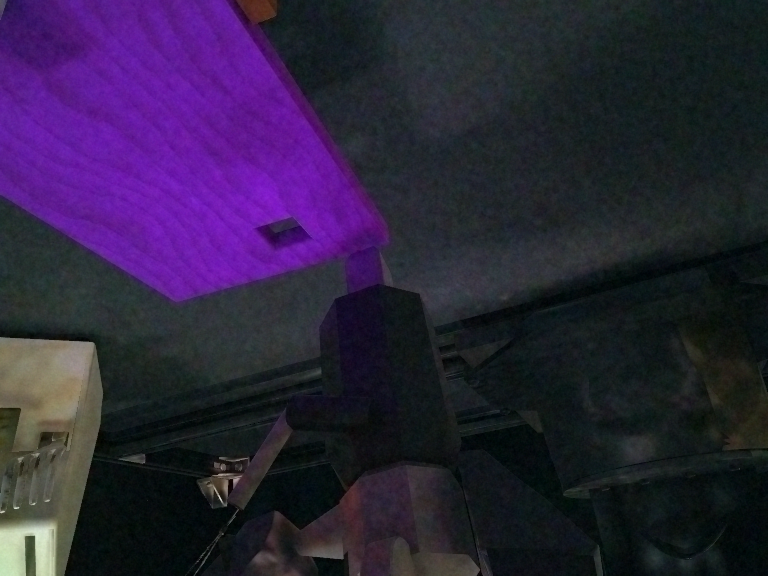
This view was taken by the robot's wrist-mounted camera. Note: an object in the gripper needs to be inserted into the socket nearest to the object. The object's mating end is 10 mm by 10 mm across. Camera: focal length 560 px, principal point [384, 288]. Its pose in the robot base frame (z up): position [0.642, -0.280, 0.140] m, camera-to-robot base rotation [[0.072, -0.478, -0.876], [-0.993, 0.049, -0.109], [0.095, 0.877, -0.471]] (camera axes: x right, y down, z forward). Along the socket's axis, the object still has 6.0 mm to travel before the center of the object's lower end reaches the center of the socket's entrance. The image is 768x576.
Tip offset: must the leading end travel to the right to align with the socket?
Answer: No
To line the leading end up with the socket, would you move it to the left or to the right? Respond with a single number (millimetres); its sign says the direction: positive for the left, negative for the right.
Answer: 22.3
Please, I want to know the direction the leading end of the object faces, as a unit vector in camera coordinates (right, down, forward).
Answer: [-0.12, -0.71, 0.70]
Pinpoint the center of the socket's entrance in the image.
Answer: [283, 235]
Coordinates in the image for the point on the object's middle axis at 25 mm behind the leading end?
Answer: [376, 326]
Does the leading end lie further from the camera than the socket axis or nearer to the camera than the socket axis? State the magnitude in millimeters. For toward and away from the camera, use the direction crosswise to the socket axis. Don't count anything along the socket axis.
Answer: 4.3 mm further
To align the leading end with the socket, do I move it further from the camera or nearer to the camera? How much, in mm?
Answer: 4.3 mm nearer
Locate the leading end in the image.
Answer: [366, 258]
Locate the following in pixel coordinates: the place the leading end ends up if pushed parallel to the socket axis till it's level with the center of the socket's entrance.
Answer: [364, 240]
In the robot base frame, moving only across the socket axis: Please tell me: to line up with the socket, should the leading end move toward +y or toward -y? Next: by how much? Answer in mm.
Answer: 22.3 mm +y
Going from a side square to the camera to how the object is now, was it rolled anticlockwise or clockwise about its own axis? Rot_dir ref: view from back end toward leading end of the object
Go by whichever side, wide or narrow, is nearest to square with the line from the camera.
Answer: Anticlockwise
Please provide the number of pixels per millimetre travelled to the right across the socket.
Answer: 3.7
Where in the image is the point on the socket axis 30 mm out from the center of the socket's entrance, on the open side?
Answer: [284, 336]
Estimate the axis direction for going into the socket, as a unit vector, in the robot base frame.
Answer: [0.00, 0.00, -1.00]
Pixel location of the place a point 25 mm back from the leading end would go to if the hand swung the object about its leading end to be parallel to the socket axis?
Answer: [374, 341]
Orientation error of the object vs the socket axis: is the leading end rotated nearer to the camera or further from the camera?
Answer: Further
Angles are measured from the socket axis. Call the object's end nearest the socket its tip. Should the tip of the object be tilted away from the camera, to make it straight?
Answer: No
